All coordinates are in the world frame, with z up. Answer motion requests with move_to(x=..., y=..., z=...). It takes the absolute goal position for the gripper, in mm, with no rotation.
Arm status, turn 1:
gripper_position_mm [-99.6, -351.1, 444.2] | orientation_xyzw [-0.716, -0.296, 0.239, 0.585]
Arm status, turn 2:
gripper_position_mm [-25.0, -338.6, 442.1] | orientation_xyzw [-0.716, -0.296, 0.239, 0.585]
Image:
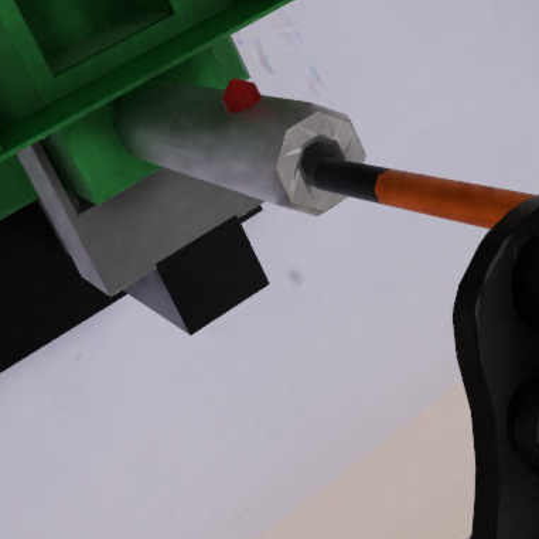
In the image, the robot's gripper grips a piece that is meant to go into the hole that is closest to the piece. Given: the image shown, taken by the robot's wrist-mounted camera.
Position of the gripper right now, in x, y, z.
[-25.0, -338.6, 442.1]
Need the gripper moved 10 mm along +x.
move_to(x=-15.0, y=-338.6, z=442.1)
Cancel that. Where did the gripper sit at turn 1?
[-99.6, -351.1, 444.2]
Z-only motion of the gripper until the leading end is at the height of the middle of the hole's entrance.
move_to(x=-25.0, y=-338.6, z=436.3)
